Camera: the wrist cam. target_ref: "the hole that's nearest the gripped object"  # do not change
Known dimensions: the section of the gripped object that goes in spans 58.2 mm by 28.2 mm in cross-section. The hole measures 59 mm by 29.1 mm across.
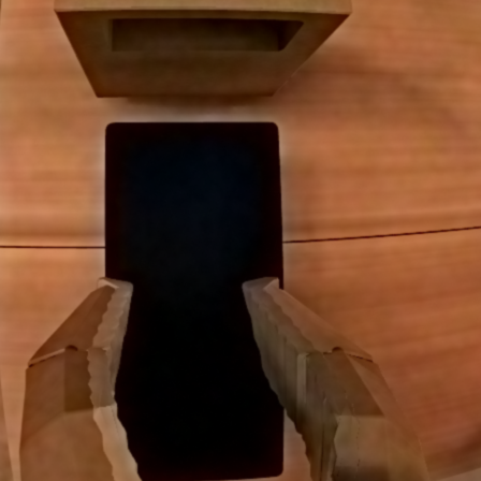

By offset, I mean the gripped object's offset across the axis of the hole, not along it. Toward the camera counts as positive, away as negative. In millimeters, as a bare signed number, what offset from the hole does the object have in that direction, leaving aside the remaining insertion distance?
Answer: -29
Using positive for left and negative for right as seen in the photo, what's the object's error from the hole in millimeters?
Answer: +4 mm
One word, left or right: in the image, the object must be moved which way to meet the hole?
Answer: right
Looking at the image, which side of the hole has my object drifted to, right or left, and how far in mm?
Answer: Left, 4 mm
